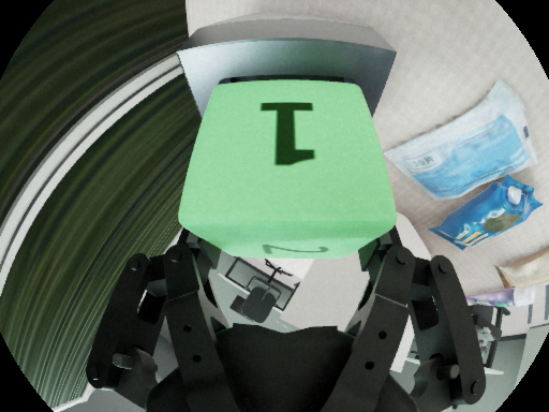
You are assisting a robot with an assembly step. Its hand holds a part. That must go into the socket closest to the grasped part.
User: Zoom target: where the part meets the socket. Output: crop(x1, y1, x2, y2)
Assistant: crop(130, 50, 420, 340)
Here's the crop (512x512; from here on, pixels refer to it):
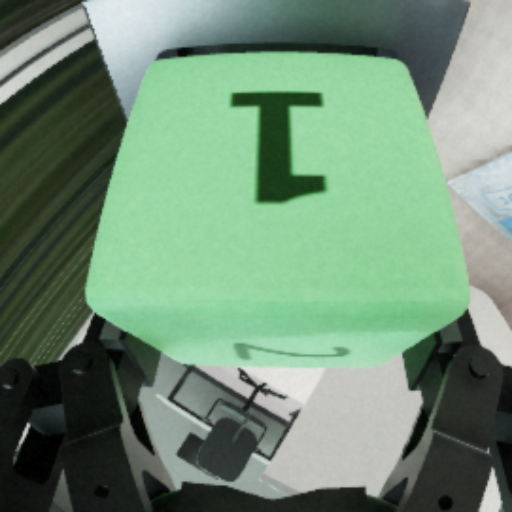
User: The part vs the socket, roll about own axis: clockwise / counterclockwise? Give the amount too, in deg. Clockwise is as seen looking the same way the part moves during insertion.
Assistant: 1 degree counterclockwise
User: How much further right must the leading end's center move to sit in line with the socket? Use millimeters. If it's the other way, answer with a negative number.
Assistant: 0.3
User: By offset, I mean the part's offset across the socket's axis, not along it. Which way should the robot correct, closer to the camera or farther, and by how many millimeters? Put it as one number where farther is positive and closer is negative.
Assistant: +3.1 mm
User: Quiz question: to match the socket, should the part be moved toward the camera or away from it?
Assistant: Away from it
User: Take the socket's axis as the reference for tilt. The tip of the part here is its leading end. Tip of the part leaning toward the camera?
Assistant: Yes
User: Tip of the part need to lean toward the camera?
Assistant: No
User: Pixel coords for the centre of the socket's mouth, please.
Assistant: (281, 132)
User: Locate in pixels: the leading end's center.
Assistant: (280, 135)
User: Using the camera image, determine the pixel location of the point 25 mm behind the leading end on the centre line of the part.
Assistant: (281, 196)
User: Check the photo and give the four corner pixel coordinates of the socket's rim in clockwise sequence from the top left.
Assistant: (152, 51), (410, 51), (365, 194), (193, 195)
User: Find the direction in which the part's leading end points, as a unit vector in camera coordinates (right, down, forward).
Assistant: [0.03, -0.93, 0.37]
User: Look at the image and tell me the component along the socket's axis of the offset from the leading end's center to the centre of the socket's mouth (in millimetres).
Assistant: 5.1
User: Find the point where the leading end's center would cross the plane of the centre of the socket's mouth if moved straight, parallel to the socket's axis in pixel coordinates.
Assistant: (280, 125)
